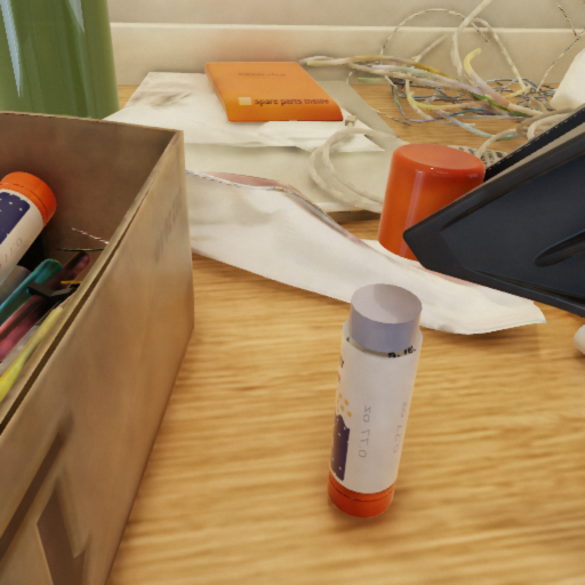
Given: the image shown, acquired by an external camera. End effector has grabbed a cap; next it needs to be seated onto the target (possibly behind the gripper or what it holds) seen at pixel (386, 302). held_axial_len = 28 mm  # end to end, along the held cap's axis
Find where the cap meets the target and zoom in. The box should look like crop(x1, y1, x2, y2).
crop(310, 100, 580, 370)
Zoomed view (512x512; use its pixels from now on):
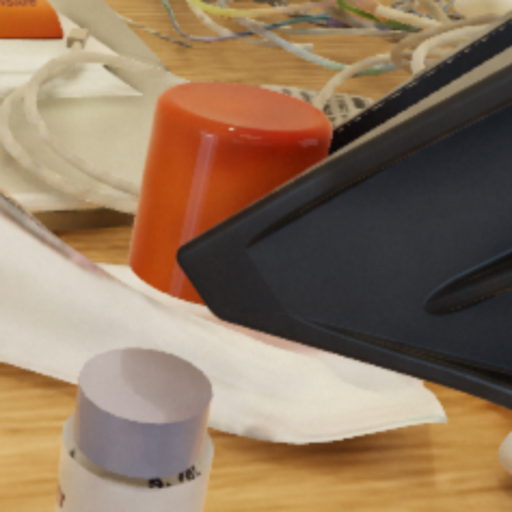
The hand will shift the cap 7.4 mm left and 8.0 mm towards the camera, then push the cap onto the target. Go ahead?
Not yet. Swing the cap's rear end 2 degrees left and 5 degrees towards the camera, pivoting on its lower end. Then make that move, and guide it straight on.
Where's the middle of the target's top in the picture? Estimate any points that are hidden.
(145, 383)
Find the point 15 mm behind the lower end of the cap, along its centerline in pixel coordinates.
(230, 183)
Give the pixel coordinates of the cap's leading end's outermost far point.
(214, 241)
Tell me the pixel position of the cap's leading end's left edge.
(127, 257)
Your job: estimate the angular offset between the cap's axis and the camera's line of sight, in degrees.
67
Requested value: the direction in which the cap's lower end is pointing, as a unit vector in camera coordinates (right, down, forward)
[-0.10, 0.87, 0.48]
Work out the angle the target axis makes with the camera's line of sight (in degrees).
57
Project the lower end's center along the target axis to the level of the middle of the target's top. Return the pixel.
(194, 364)
